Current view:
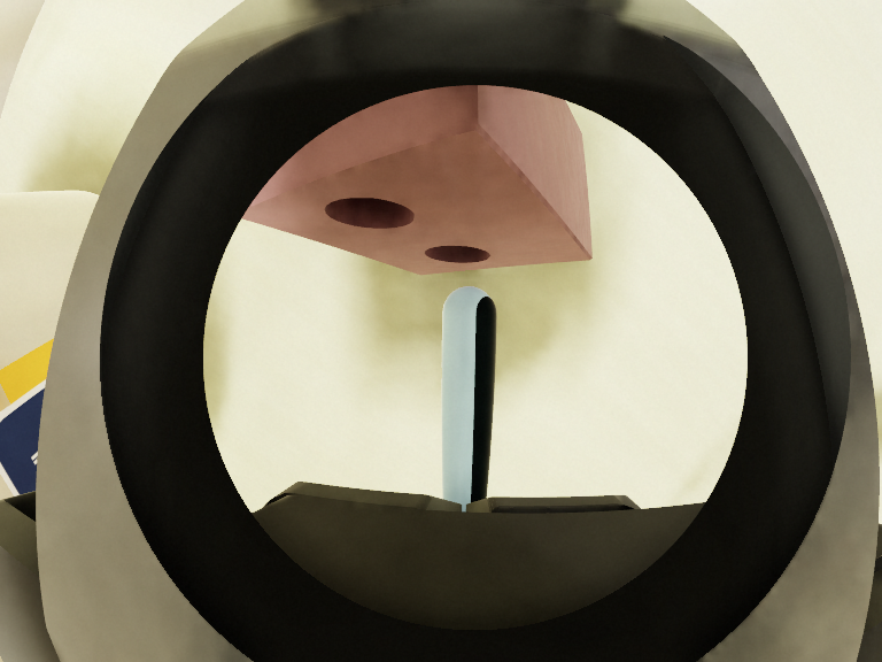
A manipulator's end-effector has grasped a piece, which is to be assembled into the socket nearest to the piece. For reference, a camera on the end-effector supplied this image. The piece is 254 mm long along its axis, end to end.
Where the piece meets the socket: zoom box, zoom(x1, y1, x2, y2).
zoom(380, 220, 660, 500)
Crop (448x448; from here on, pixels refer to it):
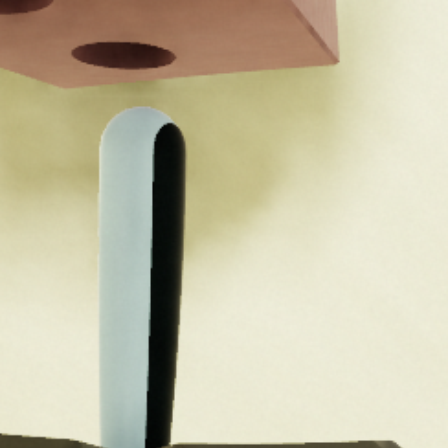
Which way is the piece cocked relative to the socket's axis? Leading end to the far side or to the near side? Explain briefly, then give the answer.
If it were straight, the piece would be seen about 80° from end-on
It's seen about 75° from end-on
Its rear end leans 80 - 75 = 5° to the near side, so its leading end points to the far side
Answer: Far side
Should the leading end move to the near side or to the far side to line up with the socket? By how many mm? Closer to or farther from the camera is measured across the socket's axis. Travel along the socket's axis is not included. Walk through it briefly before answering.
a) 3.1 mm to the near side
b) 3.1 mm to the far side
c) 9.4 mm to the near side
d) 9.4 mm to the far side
Leading end at (143, 108), socket at (124, 56)
Gap along the axis ≈ 7.8 mm
Pushed straight in, it lands at (144, 61)
Its miss has a component of 4.8 px to the far side
Scale that way ≈ 1.55 px/mm
Offset = 4.8 / 1.55 = 3.1 mm
Answer: a
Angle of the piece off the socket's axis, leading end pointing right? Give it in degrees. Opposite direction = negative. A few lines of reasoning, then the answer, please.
Leading end at (143, 108)
50 mm back along its center line: (130, 420)
If it were straight, that would be at (135, 414)
The difference has a component of 5.1 px left
At about 6.25 px/mm, that's 5.1 / 6.25 = 0.8 mm
Its rear end leans asin(0.8 / 50) = 1° that way, so its leading end points right
Answer: 1
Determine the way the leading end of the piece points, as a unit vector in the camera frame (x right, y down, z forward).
[0.04, -0.99, 0.15]
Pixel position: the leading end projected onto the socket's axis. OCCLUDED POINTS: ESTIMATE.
(123, 104)
